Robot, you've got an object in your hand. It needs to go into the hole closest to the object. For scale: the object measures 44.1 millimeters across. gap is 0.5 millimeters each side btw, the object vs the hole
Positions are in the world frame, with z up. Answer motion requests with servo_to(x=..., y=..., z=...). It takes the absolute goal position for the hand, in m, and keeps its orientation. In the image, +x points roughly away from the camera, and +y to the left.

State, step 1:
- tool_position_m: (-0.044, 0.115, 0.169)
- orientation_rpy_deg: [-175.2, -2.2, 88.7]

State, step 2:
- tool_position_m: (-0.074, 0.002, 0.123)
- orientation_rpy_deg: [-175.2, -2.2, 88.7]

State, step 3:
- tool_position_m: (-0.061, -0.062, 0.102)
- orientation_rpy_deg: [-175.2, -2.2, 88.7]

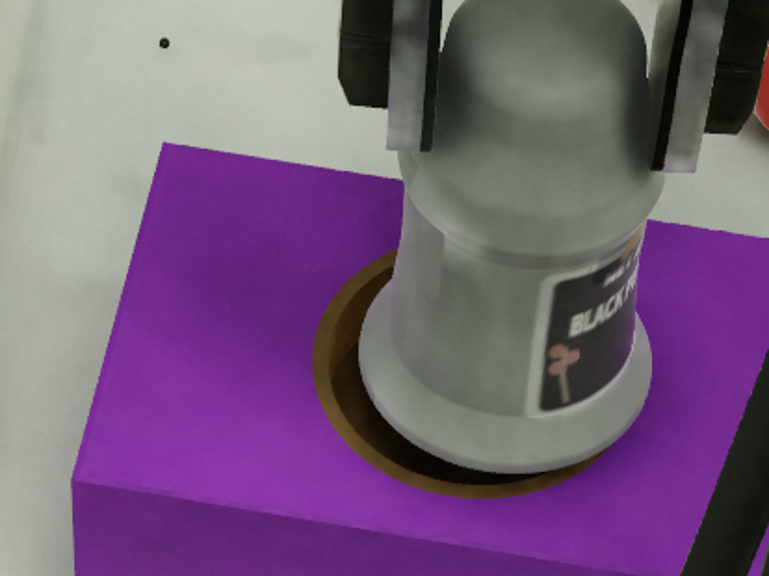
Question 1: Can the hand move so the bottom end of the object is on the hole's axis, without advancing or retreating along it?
servo_to(x=-0.057, y=-0.058, z=0.102)
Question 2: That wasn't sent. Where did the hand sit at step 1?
(-0.044, 0.115, 0.169)
